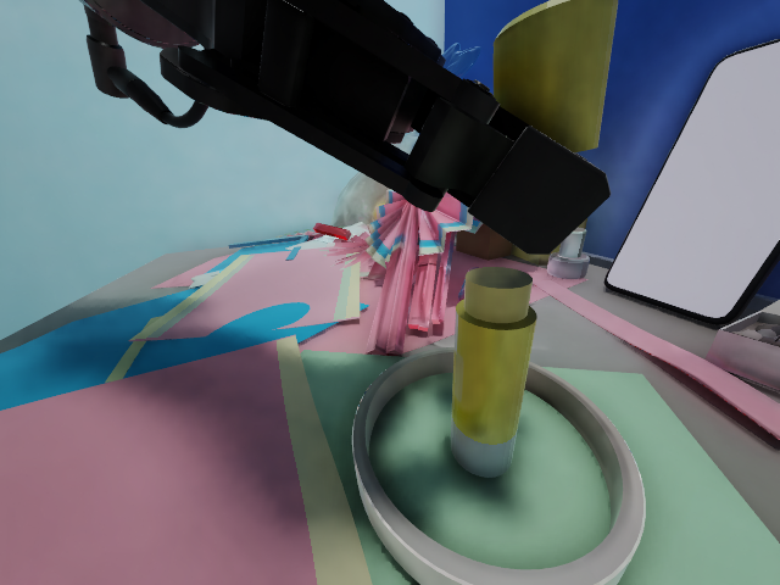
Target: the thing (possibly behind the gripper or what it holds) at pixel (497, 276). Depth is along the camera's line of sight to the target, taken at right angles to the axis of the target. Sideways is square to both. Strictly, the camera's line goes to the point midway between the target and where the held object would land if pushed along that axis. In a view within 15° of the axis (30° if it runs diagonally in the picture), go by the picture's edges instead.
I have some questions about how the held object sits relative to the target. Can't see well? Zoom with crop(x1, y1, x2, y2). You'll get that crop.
crop(300, 0, 710, 410)
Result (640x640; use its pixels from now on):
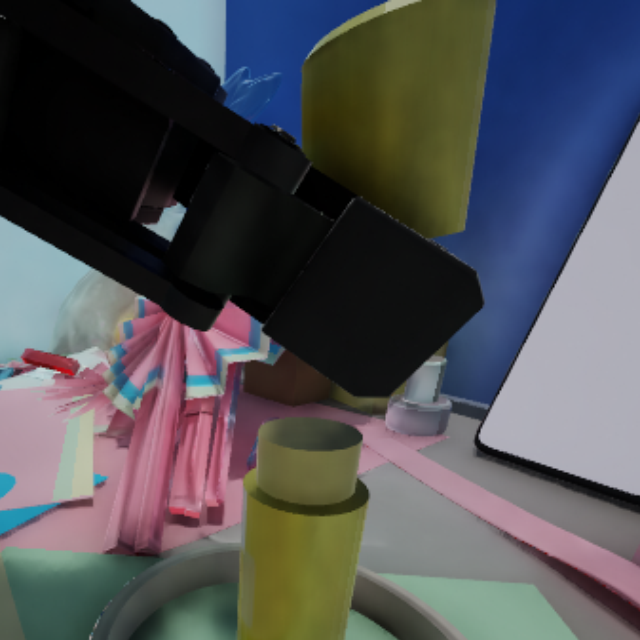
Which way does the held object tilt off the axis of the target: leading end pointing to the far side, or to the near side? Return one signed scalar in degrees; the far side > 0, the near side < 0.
4.0
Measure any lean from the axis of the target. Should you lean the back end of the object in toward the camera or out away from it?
away
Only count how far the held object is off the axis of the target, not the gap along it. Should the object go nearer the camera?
Yes
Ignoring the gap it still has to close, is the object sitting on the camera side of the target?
No
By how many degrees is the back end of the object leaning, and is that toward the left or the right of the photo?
4.6°, toward the left.
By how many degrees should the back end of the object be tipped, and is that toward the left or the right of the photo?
4.6°, toward the right.
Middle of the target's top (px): (308, 432)
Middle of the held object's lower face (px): (376, 243)
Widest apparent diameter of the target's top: 105 px
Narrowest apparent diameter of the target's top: 33 px
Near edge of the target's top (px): (304, 450)
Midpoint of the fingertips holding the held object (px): (439, 333)
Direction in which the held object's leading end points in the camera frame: [0.16, 0.89, 0.42]
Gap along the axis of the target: 28 mm
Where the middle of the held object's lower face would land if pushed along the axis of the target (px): (351, 422)
